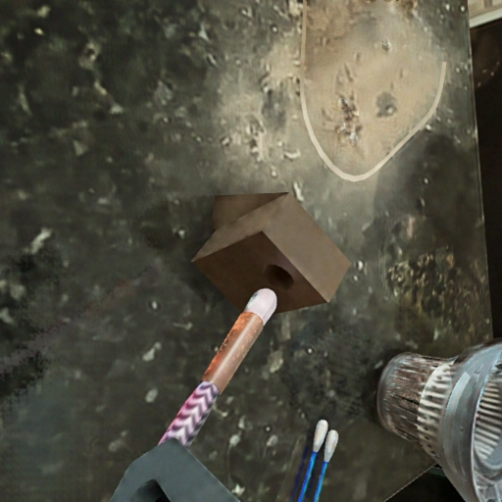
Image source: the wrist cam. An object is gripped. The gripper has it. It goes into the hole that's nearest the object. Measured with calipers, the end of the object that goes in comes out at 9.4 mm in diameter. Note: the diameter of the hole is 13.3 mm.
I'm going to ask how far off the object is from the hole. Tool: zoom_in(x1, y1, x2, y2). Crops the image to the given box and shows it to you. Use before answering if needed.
zoom_in(180, 230, 320, 370)
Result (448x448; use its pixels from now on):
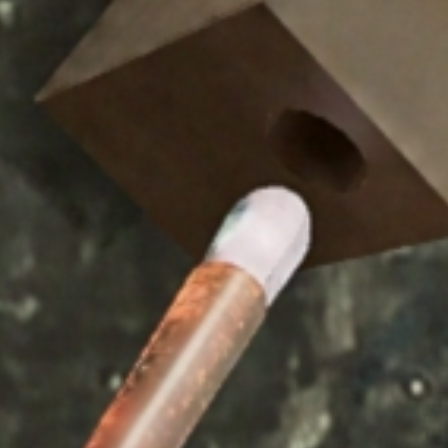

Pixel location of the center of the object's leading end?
(288, 199)

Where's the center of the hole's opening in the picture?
(315, 151)

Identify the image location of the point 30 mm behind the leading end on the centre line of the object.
(172, 384)

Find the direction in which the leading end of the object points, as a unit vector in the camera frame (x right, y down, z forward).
[0.42, -0.58, 0.70]

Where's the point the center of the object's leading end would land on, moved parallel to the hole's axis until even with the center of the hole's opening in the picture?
(307, 170)

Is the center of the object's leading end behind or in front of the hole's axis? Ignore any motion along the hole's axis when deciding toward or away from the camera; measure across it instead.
Behind

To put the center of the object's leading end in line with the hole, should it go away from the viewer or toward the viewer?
Toward

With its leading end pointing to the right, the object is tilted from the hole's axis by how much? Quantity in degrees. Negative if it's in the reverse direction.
-1

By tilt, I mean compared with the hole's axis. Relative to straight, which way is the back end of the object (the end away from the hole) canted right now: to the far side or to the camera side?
Camera side
